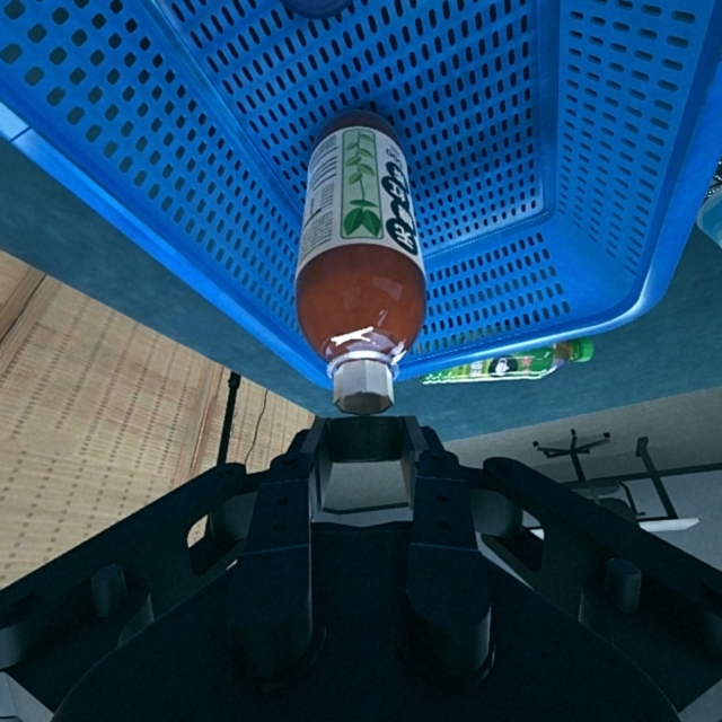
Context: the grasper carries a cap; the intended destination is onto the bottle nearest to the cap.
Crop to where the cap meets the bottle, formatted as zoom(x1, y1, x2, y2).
zoom(310, 360, 440, 490)
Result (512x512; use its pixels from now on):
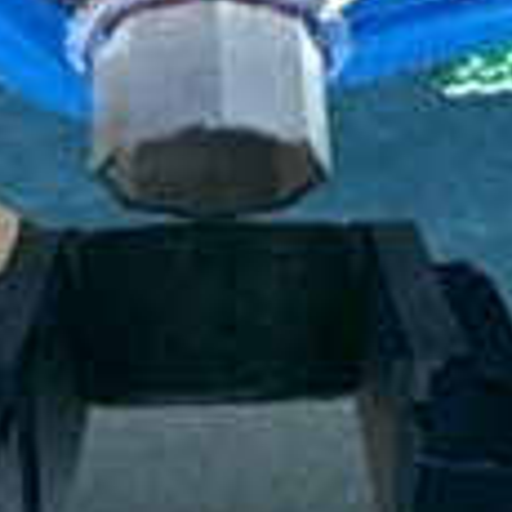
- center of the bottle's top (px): (211, 175)
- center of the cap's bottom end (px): (214, 233)
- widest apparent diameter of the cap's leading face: 290 px
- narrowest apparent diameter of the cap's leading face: 26 px
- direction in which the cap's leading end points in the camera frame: [-0.03, -0.97, 0.25]
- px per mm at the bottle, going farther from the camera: 4.0
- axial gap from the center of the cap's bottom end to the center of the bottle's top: 5 mm
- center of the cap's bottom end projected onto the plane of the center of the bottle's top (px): (212, 187)

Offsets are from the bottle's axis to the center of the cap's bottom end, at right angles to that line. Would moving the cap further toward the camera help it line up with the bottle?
Yes

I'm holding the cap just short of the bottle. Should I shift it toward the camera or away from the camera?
I should shift it toward the camera.

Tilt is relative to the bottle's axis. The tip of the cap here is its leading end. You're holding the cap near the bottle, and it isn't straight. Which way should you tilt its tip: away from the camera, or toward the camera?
away
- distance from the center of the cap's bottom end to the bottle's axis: 3 mm
